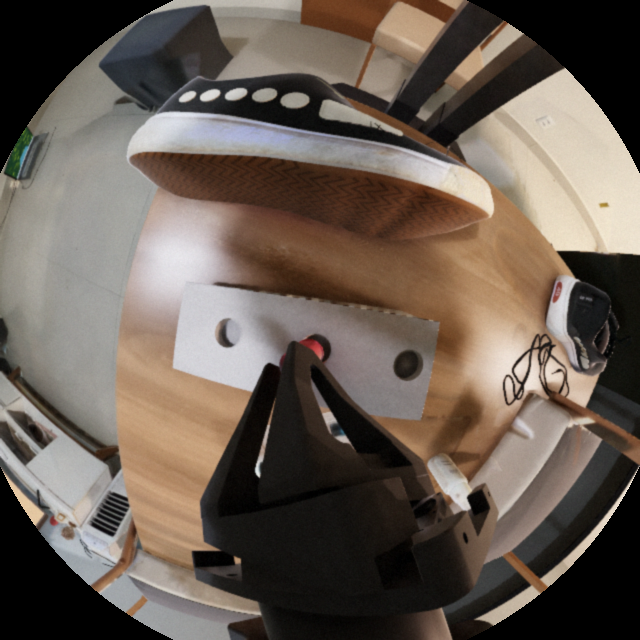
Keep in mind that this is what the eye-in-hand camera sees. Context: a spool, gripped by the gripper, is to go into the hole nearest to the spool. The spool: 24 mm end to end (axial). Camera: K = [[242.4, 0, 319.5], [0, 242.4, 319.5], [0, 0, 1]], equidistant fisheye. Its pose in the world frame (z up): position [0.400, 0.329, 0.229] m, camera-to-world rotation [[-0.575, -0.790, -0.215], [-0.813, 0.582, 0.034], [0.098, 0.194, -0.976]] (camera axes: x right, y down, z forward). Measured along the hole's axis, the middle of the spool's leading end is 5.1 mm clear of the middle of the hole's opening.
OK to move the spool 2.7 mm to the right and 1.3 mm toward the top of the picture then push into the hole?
Not yet. Tilt the spool's tail end 11° to the right and 15° toward the top of the picture, pivoting on its leading end. Then make that move, and guide it straight in.
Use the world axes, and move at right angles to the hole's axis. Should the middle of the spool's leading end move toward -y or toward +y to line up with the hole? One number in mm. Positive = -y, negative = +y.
2.9
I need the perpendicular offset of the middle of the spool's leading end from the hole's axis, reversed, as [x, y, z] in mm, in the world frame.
[-0.4, -2.9, 0.1]
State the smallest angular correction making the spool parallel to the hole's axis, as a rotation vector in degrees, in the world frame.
[17, 6, -5]
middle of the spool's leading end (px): [309, 352]
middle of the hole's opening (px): [314, 349]
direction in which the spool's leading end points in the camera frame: [0.27, -0.20, 0.94]
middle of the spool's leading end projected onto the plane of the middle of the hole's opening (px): [310, 352]
